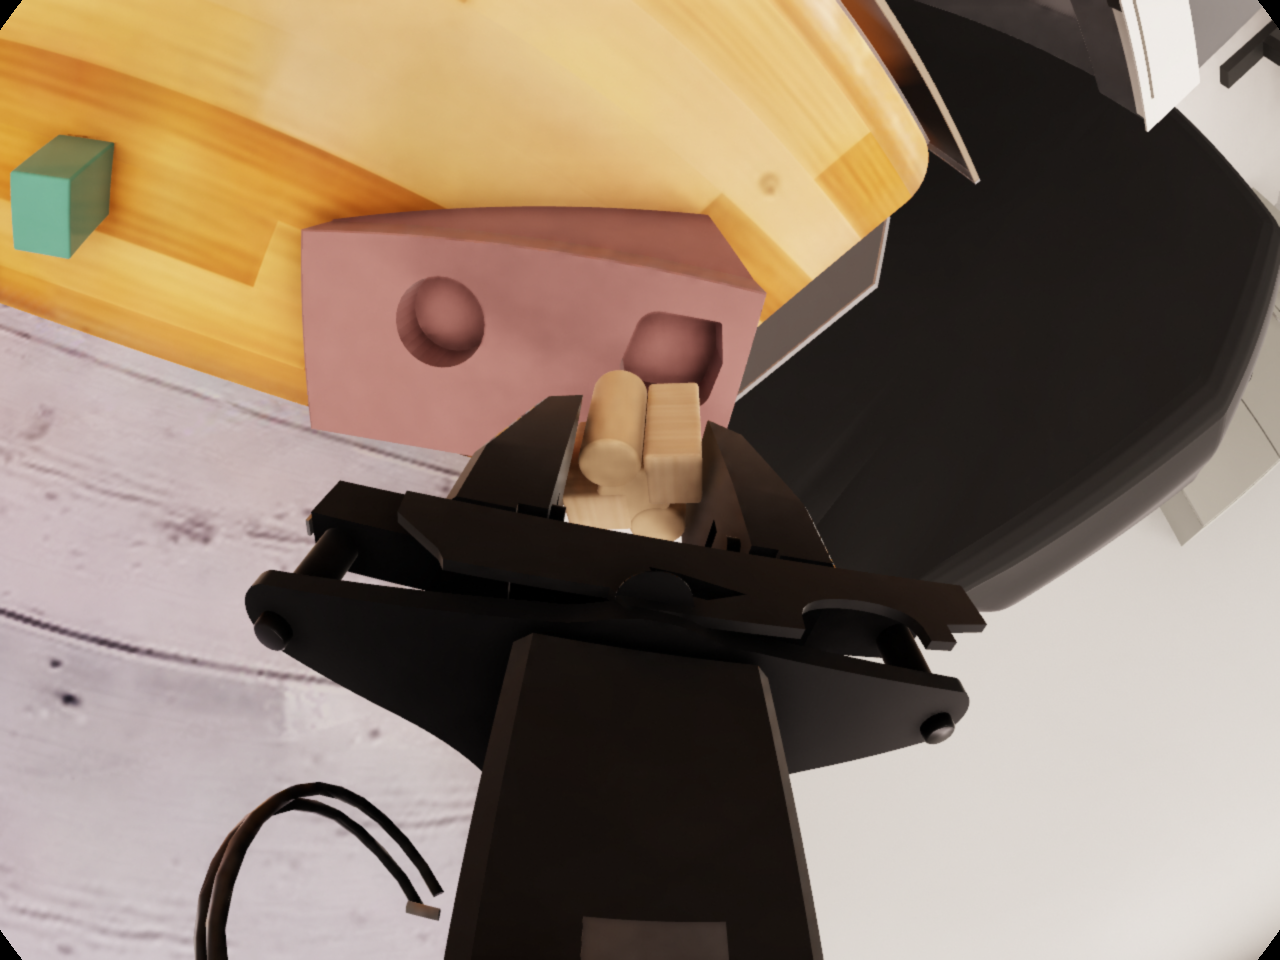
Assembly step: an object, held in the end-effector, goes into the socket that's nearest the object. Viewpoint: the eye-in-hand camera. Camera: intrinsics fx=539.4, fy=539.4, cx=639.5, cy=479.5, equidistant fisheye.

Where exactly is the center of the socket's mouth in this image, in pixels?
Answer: (672, 360)

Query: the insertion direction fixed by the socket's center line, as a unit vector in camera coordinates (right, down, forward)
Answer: [0.01, -0.54, 0.84]

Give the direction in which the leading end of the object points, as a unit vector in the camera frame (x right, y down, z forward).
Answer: [0.06, -0.67, 0.74]

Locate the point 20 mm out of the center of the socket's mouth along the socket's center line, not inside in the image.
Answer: (675, 386)

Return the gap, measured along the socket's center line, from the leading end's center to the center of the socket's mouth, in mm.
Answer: 34

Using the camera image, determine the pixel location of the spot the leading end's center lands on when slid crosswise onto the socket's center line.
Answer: (679, 409)

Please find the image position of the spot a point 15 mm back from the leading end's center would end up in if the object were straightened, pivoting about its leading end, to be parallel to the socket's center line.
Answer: (638, 451)

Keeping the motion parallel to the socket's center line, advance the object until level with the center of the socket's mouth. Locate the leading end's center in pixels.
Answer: (640, 369)

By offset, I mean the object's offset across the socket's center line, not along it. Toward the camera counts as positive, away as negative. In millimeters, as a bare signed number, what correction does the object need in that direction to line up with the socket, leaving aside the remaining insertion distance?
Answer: 2

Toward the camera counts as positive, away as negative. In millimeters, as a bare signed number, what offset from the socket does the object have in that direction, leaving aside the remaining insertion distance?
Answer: -2

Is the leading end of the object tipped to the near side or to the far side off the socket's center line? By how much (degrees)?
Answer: 10° to the near side

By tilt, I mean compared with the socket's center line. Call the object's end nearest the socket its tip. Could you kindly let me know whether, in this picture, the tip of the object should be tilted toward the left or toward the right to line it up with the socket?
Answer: The tip should be tilted toward the left.

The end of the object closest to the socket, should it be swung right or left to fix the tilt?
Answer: It should be swung left.

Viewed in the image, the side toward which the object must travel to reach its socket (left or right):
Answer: Right

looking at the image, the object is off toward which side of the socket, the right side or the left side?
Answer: the left side
